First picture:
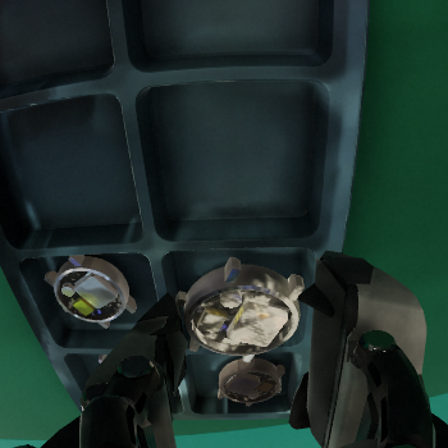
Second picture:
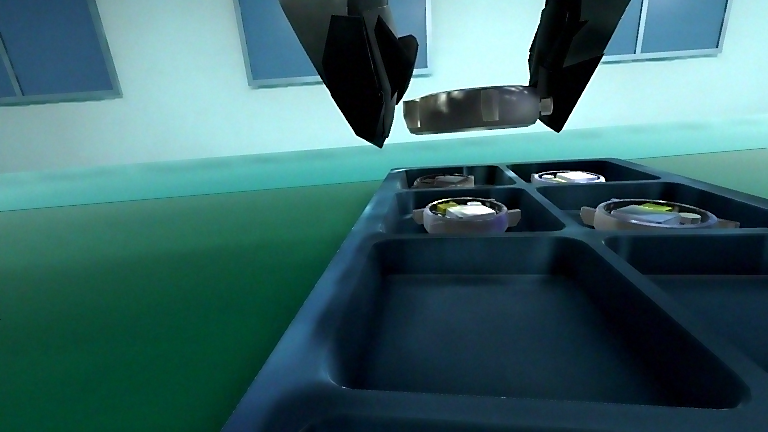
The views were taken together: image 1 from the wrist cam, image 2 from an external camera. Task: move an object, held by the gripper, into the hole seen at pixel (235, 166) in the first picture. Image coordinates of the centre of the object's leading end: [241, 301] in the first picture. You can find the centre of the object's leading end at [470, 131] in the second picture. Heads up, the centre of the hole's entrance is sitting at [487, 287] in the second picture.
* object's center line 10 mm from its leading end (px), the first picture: [242, 325]
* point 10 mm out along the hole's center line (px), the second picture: [488, 247]
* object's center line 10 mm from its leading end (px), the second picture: [469, 95]
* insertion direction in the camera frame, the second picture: [0.07, 0.95, 0.30]
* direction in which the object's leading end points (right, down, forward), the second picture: [0.07, 0.97, 0.23]
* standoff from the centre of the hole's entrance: 33.3 mm
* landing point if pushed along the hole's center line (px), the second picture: [469, 235]
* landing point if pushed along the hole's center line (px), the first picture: [239, 243]
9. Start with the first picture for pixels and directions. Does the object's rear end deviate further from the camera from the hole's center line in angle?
yes
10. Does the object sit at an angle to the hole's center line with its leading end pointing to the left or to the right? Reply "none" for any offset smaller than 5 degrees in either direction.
none
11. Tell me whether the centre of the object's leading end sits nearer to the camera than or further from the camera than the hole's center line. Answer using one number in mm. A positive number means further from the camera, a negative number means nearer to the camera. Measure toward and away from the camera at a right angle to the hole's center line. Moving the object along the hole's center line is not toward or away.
32.9
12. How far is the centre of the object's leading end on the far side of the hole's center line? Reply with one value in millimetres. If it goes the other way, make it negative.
32.9
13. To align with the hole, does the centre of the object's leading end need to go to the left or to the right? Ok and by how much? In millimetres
0.7 mm left
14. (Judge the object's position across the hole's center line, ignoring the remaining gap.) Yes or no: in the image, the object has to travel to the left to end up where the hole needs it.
Yes
